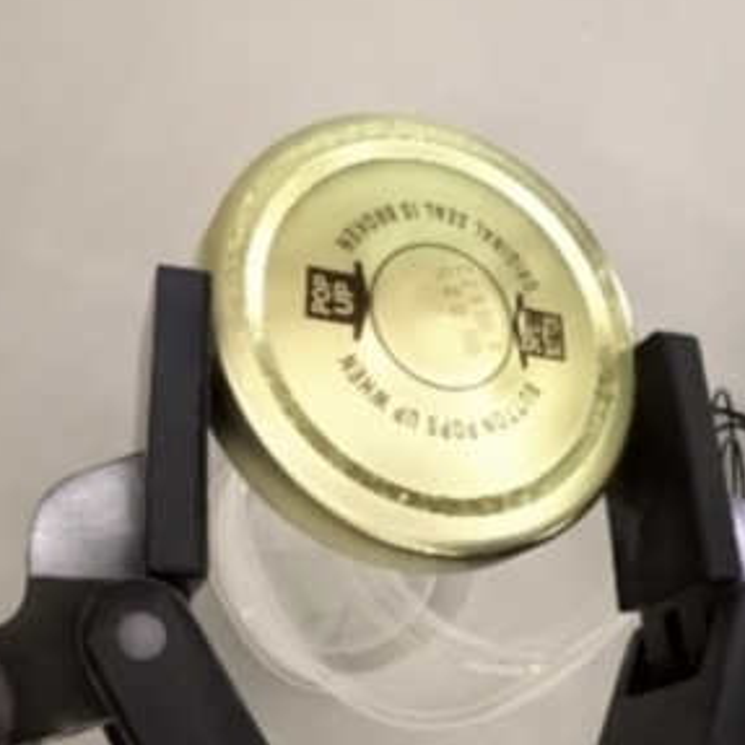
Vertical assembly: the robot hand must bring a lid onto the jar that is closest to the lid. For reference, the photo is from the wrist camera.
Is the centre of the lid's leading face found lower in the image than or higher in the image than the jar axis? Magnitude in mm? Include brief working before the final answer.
Leading end at (414, 342), jar at (531, 482)
Gap along the axis ≈ 13.5 mm
Pushed straight on, it lands at (391, 365)
Its miss has a component of 105.1 px toward the top of the picture
Scale that way ≈ 6.24 px/mm
Offset = 105.1 / 6.24 = 16.8 mm
Final answer: higher, 16.8 mm
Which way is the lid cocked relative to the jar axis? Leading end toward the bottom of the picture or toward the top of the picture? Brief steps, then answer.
Leading end at (414, 342)
10 mm back along its center line: (445, 313)
If it were straight, that would be at (434, 321)
The difference has a component of 9.6 px toward the top of the picture
At about 7.13 px/mm, that's 9.6 / 7.13 = 1.3 mm
Its tail end leans asin(1.3 / 10) = 7° that way, so its leading end points toward the bottom of the picture
Final answer: down
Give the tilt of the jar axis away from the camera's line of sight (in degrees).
24°
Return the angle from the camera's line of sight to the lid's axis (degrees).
34°
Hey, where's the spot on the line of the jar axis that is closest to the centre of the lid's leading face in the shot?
(566, 469)
